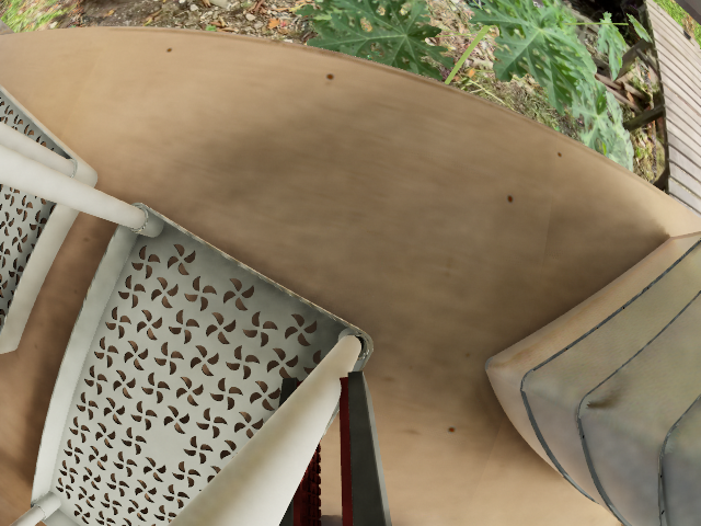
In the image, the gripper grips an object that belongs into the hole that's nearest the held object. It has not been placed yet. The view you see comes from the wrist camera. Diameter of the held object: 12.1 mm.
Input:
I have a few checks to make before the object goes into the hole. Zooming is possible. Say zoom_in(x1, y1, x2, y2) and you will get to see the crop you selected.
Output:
zoom_in(280, 290, 390, 400)
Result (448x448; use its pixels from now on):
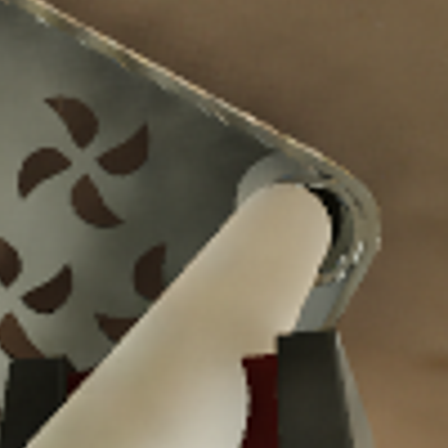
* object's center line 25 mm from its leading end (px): (258, 269)
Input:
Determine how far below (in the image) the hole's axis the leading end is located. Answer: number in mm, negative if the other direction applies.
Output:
-1.9
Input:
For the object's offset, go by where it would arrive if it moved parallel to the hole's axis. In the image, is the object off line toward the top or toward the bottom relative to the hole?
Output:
Toward the top
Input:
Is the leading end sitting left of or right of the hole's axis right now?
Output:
left
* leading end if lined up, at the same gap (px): (313, 244)
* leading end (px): (283, 230)
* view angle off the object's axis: 12 deg
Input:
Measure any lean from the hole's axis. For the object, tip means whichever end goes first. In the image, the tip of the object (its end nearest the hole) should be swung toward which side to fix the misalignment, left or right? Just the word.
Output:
left
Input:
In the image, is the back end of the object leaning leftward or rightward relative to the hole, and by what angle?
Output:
Leftward, 12°
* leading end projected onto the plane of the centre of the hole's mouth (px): (277, 217)
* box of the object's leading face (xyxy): [236, 183, 331, 276]
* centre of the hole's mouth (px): (305, 231)
